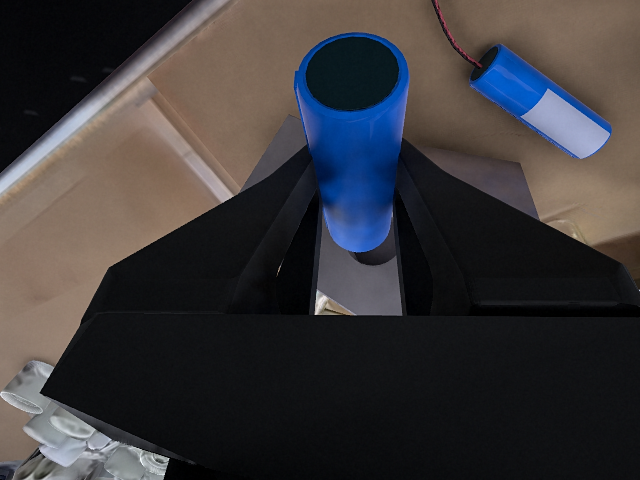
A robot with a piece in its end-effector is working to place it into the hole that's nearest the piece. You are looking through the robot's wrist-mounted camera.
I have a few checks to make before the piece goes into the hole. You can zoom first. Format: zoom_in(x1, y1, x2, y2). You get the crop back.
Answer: zoom_in(140, 110, 410, 380)
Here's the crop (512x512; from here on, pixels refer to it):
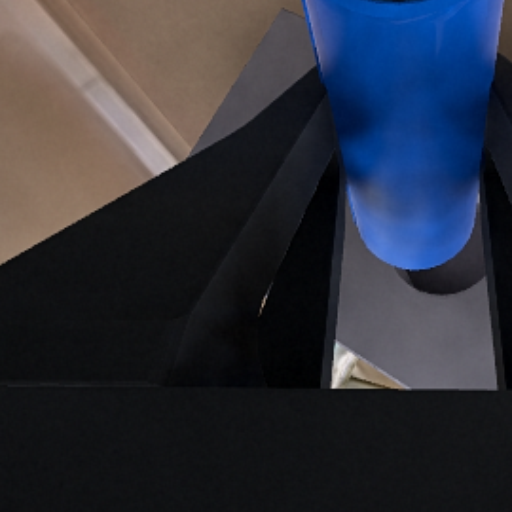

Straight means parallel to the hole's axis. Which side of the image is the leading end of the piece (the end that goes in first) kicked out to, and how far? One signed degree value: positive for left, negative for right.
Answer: 12°

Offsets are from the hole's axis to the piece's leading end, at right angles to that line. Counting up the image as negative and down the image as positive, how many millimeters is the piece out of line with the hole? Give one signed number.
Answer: +5 mm

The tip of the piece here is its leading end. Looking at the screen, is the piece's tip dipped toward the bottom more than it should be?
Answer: Yes

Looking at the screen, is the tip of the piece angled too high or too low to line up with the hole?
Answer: Too low

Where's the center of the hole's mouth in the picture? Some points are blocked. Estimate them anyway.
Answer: [441, 239]

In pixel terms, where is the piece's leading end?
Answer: [413, 217]

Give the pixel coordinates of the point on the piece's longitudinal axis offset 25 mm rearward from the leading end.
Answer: [410, 156]

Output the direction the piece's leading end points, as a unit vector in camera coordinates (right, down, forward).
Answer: [0.11, 0.36, 0.93]

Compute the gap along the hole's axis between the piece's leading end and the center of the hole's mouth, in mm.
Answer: 33

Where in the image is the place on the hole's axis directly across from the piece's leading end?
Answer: [408, 194]

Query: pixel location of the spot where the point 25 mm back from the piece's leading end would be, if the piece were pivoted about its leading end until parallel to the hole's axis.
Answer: [378, 173]

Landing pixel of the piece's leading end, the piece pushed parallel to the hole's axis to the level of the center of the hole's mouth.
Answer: [446, 258]
